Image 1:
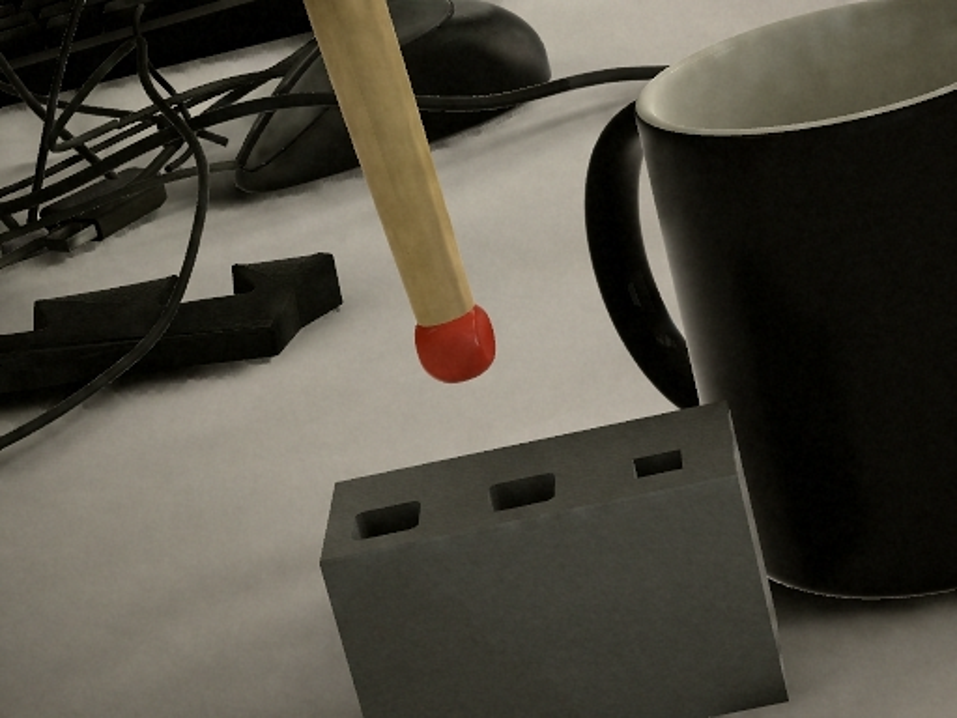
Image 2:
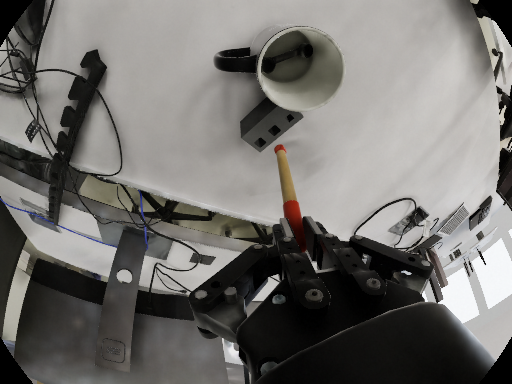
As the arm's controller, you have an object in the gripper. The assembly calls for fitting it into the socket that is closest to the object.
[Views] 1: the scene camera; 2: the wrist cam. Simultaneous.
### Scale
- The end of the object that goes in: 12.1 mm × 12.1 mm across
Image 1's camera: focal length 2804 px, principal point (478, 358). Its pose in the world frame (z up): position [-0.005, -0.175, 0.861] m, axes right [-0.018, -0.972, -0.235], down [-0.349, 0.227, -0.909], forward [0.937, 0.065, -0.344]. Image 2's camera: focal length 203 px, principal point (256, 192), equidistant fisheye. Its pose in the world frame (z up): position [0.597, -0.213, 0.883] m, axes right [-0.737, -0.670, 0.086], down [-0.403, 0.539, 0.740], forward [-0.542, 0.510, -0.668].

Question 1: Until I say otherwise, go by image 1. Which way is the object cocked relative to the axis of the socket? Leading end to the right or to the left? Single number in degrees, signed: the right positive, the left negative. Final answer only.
+3

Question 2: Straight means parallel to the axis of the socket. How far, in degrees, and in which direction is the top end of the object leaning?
3° to the left

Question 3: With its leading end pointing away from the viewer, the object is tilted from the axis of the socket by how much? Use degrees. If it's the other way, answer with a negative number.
-1

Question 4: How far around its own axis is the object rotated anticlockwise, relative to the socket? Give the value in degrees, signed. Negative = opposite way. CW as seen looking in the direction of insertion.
-11

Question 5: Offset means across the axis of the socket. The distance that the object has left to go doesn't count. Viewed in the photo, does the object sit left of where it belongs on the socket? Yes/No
Yes

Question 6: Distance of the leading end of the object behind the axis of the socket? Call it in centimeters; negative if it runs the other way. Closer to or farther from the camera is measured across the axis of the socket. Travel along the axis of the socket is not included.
-0.6

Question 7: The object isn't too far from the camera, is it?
No, it isn't.
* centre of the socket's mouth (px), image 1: (521, 492)
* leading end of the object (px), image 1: (466, 374)
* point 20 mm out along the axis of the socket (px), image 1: (496, 394)
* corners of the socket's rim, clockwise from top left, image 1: (488, 485), (555, 471), (554, 499), (486, 513)
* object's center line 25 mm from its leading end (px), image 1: (424, 247)
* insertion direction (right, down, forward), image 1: [0.24, 0.91, 0.34]
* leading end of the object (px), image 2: (279, 147)
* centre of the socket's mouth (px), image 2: (274, 130)
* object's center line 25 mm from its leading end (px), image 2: (282, 160)
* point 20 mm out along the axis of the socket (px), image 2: (277, 138)
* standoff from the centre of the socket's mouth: 2.8 cm
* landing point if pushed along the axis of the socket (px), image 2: (276, 135)
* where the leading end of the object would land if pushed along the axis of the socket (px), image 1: (501, 511)
